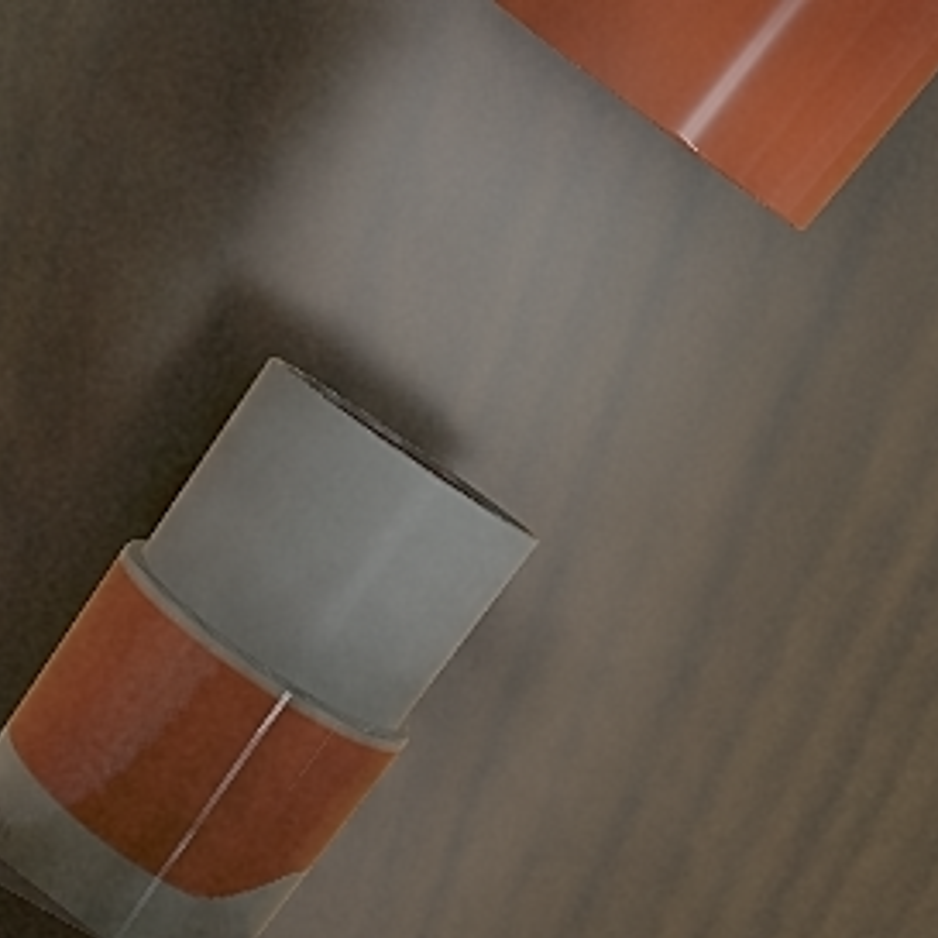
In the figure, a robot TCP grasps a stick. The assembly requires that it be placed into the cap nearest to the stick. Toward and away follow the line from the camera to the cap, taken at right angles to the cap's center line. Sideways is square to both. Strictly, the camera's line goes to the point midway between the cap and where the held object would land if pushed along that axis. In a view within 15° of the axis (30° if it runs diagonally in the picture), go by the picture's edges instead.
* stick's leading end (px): [405, 446]
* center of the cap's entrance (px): [641, 110]
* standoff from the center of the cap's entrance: 26.8 mm
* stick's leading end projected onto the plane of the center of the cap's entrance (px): [659, 124]
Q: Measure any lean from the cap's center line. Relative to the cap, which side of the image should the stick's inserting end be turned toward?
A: Right
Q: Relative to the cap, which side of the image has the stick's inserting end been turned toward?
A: Left
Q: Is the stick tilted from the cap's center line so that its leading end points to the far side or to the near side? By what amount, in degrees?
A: 10.2° to the far side
